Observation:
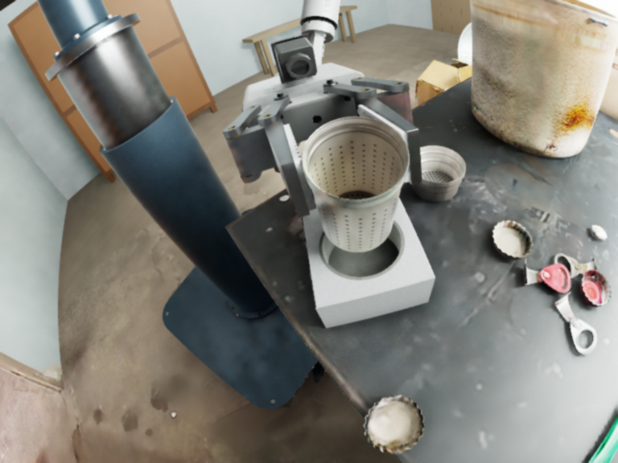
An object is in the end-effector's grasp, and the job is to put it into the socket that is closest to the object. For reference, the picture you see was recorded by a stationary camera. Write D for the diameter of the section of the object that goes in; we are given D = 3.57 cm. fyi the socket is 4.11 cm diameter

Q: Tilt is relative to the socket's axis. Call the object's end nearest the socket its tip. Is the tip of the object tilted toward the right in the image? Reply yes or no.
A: no
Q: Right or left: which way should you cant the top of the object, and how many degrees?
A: Left, 3 degrees
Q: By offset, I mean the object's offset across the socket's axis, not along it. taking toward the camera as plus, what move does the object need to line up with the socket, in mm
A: +7.7 mm
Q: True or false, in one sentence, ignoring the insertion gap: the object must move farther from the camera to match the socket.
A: False, it must not move farther from the camera.
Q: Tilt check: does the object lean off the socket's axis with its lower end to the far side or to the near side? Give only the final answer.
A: far side
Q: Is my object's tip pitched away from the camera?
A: Yes.
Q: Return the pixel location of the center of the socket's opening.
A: (361,241)
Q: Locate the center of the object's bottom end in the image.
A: (357,220)
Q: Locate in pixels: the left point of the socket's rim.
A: (322,247)
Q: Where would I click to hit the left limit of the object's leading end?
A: (323,224)
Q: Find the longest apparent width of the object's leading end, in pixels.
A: 69
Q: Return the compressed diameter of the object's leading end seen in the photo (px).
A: 62
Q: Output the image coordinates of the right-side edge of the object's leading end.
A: (391,216)
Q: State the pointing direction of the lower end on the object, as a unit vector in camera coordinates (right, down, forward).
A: [0.16, 0.40, 0.90]
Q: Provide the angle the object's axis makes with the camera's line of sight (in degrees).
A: 26
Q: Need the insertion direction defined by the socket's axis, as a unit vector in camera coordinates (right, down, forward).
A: [0.23, 0.61, 0.75]
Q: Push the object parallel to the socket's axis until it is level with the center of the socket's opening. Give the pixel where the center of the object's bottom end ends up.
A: (358,230)
